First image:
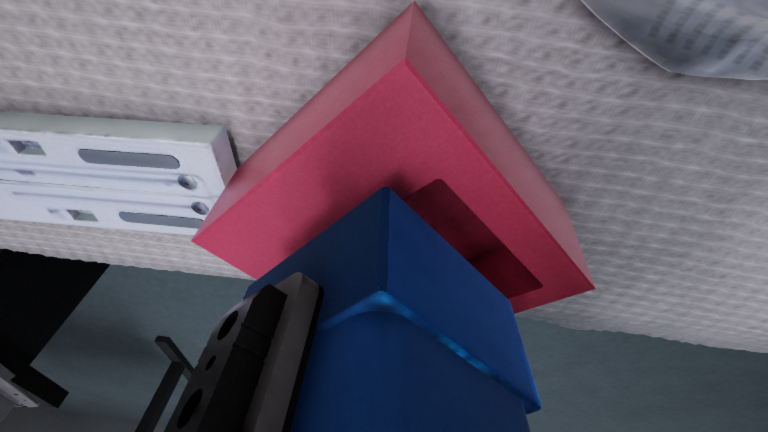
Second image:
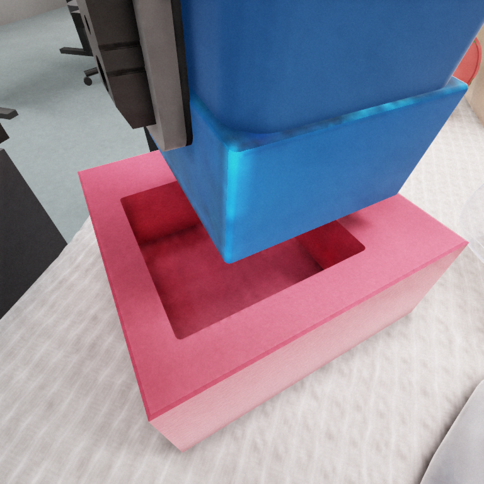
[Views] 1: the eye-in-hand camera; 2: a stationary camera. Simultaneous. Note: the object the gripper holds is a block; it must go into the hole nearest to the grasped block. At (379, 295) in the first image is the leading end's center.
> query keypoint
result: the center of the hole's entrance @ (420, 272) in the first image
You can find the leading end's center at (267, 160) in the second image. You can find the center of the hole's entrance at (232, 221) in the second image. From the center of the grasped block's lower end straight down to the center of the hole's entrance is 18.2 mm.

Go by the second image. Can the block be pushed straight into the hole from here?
Not yet. Swing the block's rear end 5° left and 6° farther from the camera, pivoting on its leading end. Shift the block 12.4 mm left and 11.9 mm closer to the camera. Then guide it straight in.
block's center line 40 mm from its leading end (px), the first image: (373, 420)
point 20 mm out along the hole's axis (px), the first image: (419, 318)
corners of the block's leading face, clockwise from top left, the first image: (245, 288), (386, 184), (511, 302), (374, 365)
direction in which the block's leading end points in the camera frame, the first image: [0.03, -0.63, 0.78]
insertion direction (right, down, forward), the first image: [0.10, -0.70, 0.71]
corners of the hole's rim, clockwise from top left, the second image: (119, 198), (263, 153), (367, 248), (177, 341)
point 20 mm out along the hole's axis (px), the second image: (230, 176)
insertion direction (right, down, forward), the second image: [0.01, 0.67, 0.74]
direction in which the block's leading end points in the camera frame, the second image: [-0.07, 0.59, 0.80]
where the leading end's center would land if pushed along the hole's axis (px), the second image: (265, 200)
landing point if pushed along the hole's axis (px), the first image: (384, 254)
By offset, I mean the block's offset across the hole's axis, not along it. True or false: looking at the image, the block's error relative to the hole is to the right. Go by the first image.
False
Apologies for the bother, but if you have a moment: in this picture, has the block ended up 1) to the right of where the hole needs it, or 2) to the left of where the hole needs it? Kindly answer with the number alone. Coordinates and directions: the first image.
2
